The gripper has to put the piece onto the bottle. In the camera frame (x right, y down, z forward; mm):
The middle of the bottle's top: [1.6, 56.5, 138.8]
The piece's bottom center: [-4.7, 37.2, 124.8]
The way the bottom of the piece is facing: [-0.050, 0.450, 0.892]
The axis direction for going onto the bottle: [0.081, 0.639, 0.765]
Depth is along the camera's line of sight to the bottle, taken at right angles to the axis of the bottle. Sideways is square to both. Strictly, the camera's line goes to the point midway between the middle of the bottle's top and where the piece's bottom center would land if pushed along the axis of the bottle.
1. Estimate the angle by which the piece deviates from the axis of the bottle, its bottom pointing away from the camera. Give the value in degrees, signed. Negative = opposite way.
15

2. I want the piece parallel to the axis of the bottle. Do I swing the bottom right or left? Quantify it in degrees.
Right, 4 degrees

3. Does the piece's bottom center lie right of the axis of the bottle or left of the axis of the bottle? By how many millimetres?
Left, 3 mm

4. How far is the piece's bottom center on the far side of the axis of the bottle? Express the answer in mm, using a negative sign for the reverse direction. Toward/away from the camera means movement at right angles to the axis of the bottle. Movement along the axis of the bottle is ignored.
7
